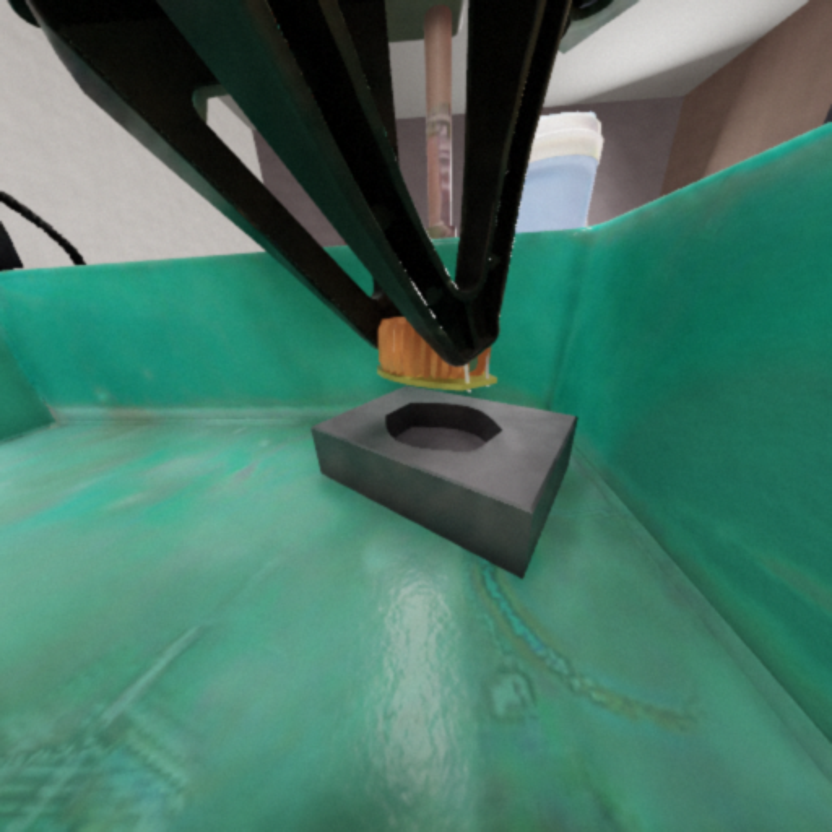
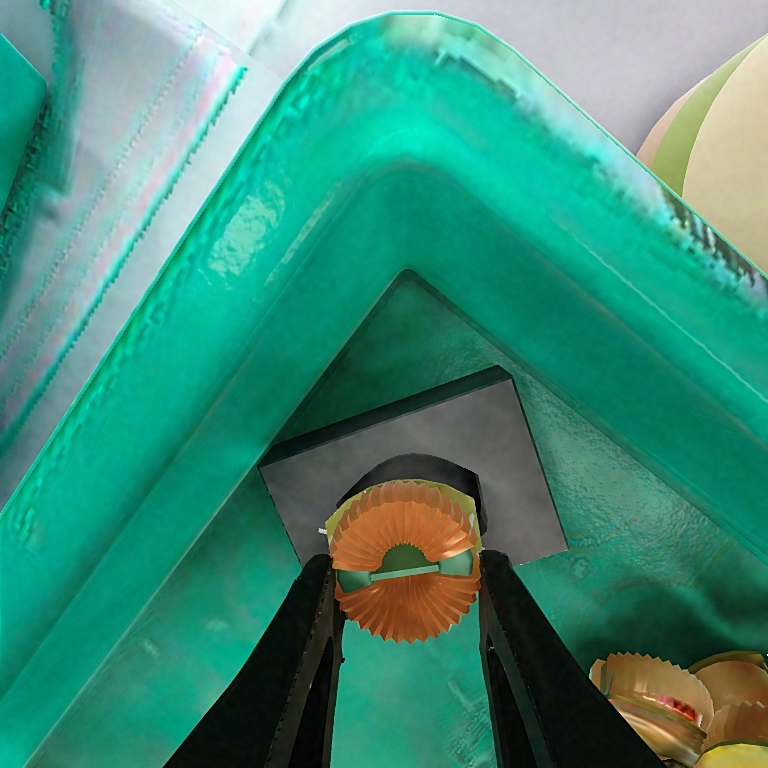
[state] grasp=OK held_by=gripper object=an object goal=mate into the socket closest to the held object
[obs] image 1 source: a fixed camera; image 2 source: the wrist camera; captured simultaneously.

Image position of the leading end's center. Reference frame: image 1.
(431, 377)

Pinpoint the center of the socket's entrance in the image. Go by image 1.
(439, 422)

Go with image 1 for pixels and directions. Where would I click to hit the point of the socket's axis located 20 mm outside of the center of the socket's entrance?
(438, 355)

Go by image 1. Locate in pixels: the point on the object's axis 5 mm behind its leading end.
(432, 360)

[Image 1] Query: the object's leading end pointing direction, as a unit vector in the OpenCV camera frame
[-0.04, 0.94, 0.33]

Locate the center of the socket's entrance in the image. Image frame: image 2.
(415, 513)

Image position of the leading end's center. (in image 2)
(403, 541)

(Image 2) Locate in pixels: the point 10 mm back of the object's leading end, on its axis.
(402, 561)

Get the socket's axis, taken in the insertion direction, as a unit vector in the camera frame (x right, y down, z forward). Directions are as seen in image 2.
[0.03, -0.19, 0.98]

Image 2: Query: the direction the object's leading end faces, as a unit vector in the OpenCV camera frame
[0.05, -0.08, 1.00]

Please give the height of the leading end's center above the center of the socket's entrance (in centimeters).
1.32

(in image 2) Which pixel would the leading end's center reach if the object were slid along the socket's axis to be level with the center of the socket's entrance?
(402, 514)

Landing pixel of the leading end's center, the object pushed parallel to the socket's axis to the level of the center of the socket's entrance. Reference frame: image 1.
(432, 419)

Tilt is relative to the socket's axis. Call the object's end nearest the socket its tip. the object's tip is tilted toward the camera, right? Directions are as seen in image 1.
yes

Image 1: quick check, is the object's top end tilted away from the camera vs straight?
yes

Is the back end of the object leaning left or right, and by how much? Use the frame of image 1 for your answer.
Right, 5°

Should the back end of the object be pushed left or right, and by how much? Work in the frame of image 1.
Left, 5°

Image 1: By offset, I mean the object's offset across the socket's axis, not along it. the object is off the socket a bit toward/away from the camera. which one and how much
away, 2.4 mm

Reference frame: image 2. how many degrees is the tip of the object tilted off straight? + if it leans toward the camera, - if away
-7°

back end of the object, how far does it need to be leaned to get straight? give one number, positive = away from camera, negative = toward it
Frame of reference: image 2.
+7°
